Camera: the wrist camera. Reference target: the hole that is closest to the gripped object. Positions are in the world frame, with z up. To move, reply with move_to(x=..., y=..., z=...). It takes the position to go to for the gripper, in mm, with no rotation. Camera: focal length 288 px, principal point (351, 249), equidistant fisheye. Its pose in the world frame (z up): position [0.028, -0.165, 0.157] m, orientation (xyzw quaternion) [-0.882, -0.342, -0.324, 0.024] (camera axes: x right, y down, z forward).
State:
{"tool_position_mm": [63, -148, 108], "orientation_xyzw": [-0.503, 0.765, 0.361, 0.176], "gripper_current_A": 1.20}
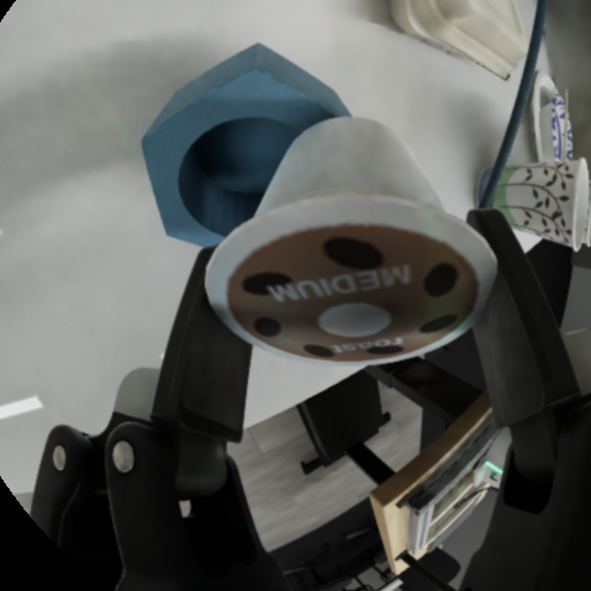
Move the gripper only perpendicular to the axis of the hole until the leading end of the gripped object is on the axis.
move_to(x=51, y=-170, z=96)
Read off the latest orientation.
[-0.503, 0.765, 0.361, 0.176]
